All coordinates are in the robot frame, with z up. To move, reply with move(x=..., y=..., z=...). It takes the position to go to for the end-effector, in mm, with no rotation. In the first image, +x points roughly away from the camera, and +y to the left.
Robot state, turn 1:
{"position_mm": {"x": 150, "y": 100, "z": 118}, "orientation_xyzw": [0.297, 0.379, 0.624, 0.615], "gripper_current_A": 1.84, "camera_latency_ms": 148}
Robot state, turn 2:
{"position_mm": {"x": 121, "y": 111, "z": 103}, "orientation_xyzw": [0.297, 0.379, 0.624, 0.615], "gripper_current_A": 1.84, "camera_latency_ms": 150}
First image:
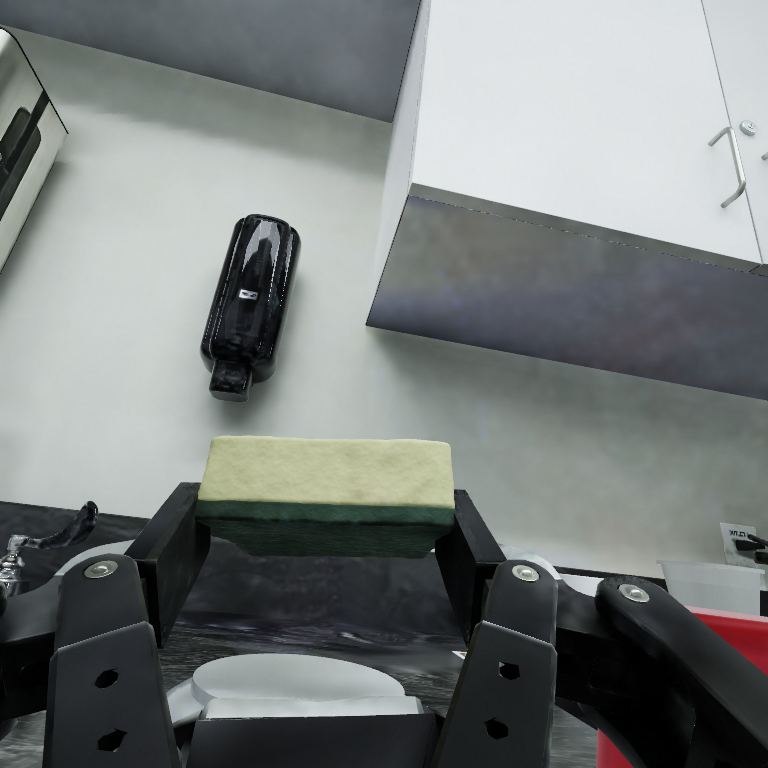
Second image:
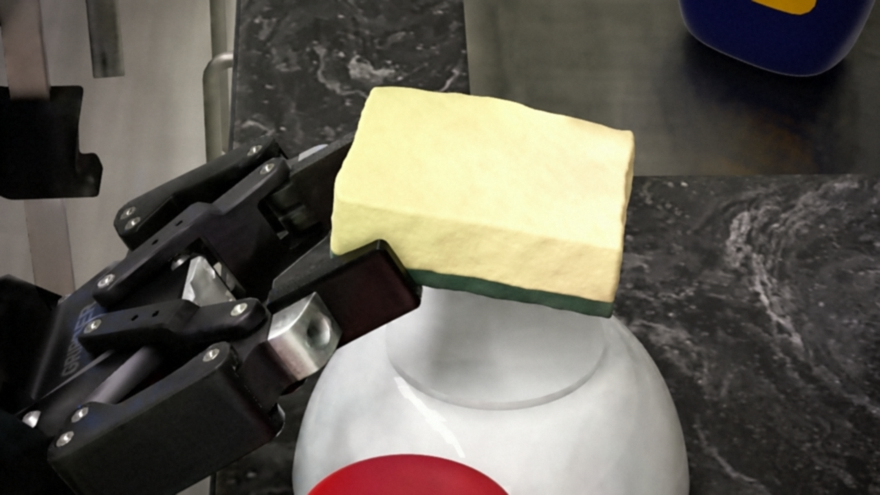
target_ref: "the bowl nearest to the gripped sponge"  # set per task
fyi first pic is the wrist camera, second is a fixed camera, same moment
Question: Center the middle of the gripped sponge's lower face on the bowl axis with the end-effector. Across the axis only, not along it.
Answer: move(x=125, y=114, z=103)
